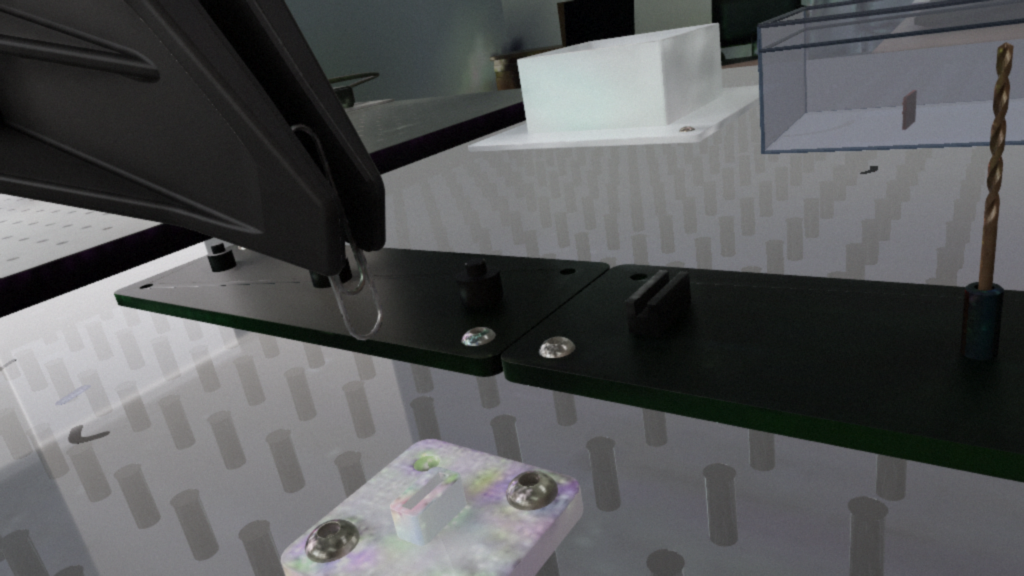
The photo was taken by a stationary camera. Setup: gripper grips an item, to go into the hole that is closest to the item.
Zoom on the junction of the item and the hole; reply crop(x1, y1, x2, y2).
crop(260, 180, 650, 570)
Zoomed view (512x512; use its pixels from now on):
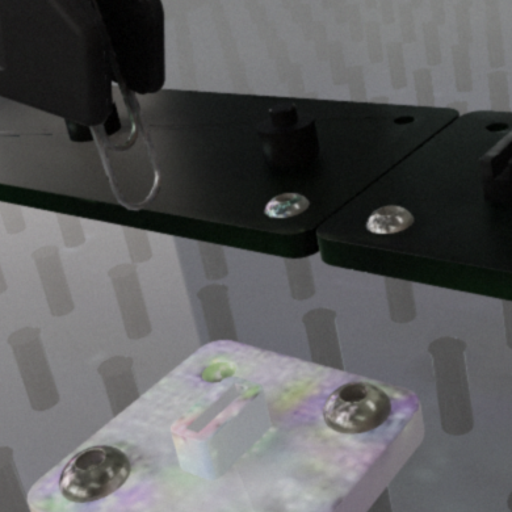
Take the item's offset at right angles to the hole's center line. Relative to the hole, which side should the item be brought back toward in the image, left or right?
Right
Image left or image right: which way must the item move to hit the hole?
Image right
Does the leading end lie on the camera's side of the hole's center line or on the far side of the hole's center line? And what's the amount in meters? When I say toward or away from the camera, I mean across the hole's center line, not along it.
far side, 0.0031 m
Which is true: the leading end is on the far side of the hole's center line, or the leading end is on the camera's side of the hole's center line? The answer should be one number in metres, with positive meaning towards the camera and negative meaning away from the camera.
-0.0031
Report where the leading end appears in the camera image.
[147, 206]
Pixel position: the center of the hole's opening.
[217, 406]
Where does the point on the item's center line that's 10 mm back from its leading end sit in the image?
[120, 133]
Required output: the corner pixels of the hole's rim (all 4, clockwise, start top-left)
[185, 427], [234, 383], [247, 387], [198, 431]
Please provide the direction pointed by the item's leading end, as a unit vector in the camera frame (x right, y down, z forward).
[0.23, 0.90, 0.38]
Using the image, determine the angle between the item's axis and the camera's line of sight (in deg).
67 degrees
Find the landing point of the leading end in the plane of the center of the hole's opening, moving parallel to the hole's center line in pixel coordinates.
[196, 398]
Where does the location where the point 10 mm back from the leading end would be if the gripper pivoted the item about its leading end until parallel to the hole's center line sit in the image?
[127, 131]
